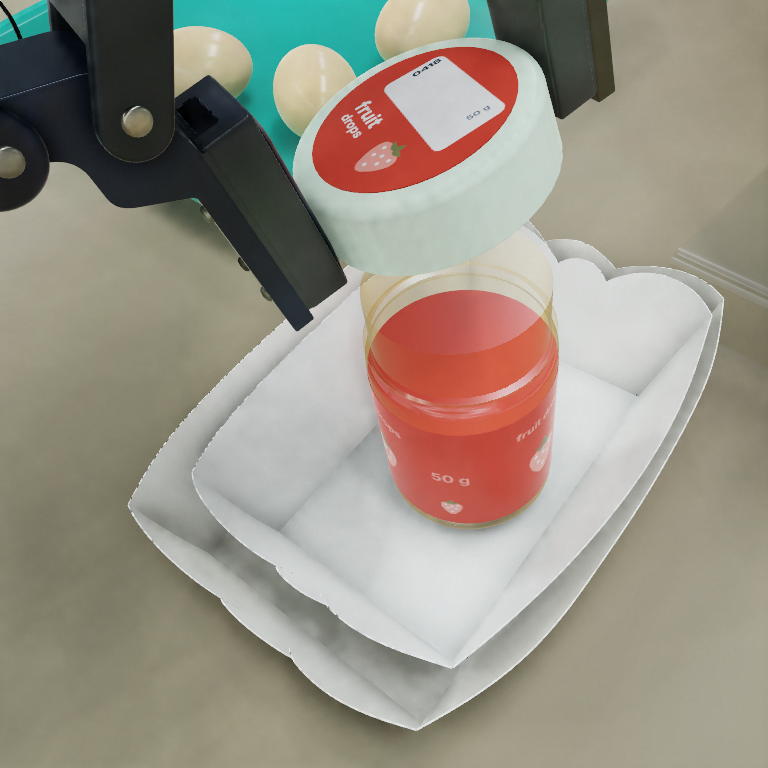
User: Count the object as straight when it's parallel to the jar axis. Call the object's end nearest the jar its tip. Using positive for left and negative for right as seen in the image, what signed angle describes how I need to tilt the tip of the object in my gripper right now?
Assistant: 14°

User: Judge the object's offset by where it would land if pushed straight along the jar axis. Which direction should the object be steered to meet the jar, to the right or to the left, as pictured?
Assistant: It should be steered to the right.

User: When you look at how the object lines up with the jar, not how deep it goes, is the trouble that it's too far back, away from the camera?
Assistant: Yes
